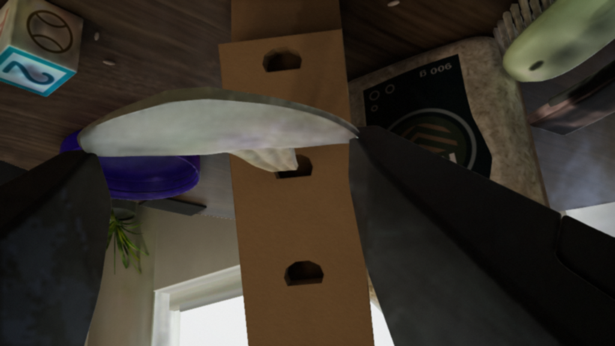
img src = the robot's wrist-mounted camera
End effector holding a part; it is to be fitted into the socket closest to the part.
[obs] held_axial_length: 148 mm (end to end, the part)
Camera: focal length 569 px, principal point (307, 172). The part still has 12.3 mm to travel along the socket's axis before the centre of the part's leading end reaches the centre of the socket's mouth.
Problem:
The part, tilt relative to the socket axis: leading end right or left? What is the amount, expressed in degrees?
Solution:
left, 3.0 degrees
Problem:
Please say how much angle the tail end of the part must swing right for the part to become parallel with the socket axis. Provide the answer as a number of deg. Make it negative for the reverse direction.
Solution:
-3.0
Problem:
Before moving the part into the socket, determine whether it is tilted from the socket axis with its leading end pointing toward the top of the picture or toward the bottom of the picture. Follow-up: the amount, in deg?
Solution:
down, 1.8 degrees
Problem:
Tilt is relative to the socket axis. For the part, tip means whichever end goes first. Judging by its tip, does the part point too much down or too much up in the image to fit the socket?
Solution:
down
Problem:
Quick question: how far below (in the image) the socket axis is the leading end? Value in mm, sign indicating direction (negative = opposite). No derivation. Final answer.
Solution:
0
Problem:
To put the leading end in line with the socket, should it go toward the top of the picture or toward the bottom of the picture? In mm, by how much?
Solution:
0 mm
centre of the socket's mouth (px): (292, 165)
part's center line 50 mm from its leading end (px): (271, 157)
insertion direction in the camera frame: [0.08, 0.01, 1.00]
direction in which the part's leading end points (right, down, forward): [0.03, 0.04, 1.00]
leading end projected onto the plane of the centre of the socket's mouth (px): (288, 166)
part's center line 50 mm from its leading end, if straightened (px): (262, 163)
